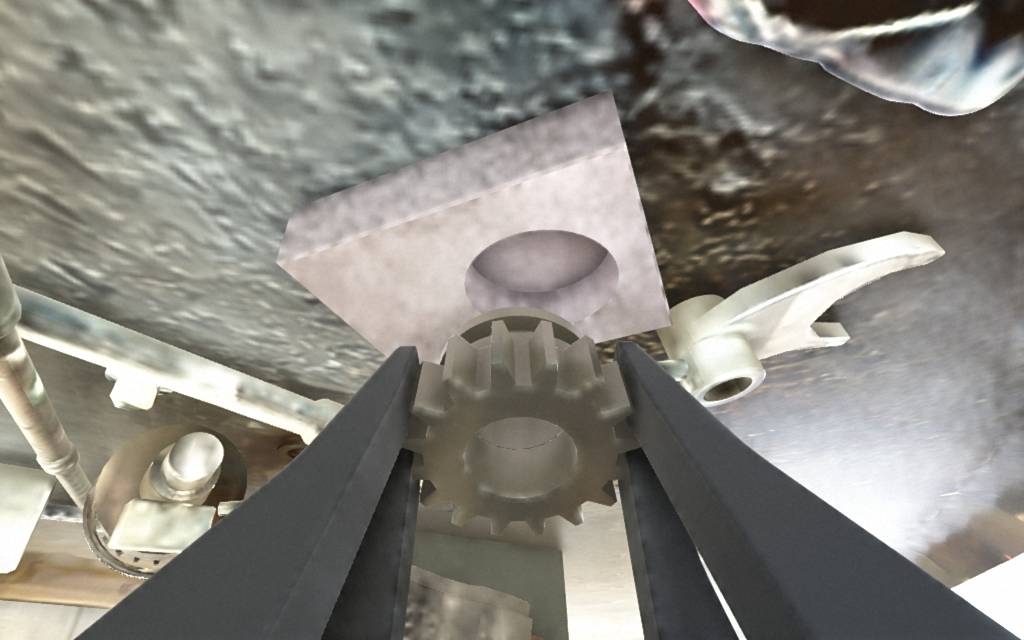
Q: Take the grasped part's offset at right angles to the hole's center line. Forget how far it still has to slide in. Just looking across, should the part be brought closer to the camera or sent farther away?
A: closer
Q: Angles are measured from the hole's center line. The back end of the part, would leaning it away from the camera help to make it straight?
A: Yes
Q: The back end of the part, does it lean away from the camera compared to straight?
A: No
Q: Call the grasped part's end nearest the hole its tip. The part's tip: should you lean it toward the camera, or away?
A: toward
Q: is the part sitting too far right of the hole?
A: no
